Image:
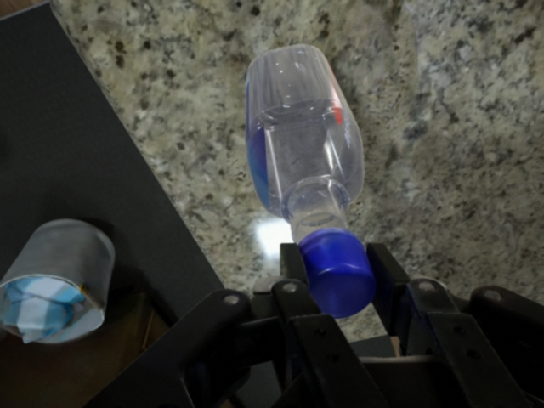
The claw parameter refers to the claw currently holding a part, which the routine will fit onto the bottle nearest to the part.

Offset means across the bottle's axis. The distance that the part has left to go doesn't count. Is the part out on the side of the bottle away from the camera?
Yes
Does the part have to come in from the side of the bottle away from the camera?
Yes
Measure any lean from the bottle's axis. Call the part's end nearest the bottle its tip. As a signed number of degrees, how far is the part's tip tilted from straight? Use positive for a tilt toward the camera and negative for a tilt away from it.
-6°
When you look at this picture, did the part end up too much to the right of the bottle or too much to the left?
right
